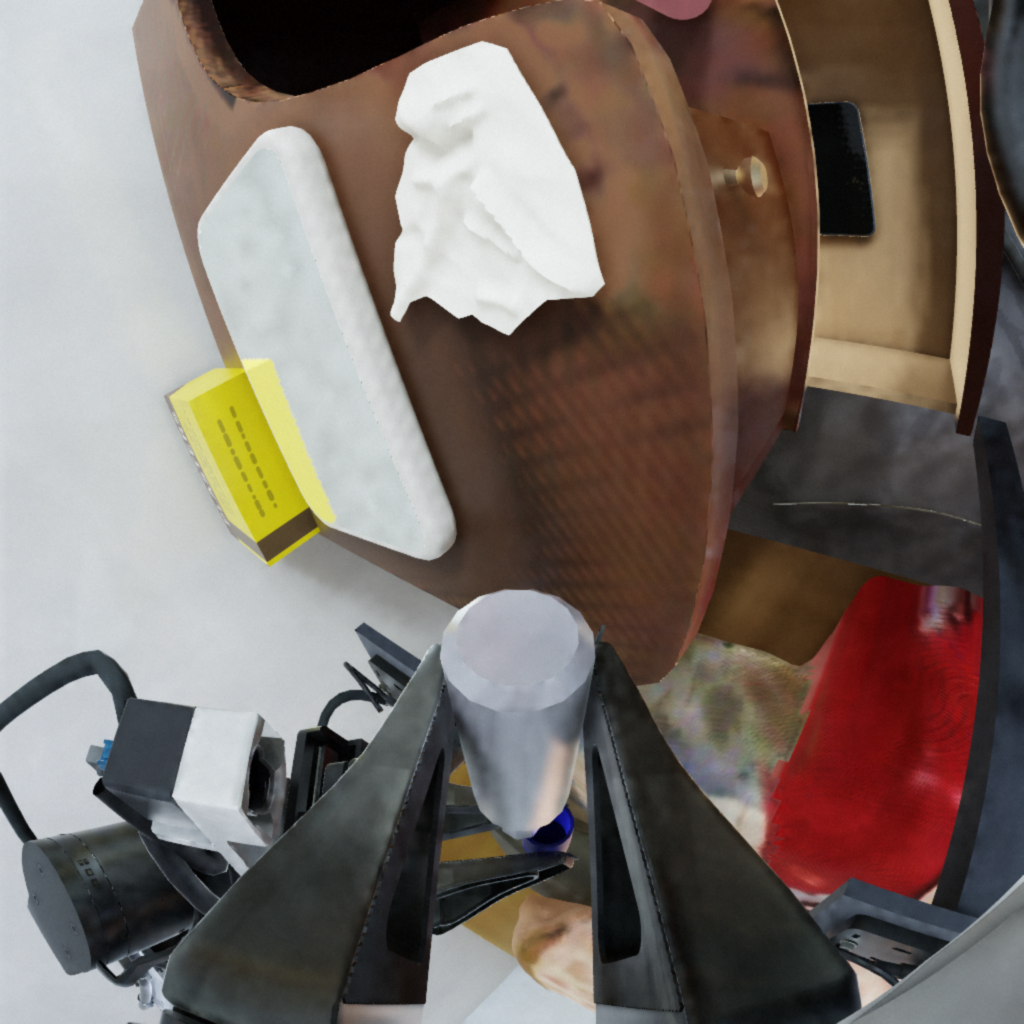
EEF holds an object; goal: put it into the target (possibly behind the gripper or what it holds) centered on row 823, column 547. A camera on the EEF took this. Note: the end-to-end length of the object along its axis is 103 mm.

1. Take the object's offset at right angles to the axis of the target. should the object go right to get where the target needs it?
yes
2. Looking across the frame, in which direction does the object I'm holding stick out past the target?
To the left.
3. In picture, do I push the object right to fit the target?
Yes
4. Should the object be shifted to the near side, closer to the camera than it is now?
No
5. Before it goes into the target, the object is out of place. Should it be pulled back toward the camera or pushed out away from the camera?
Pushed out
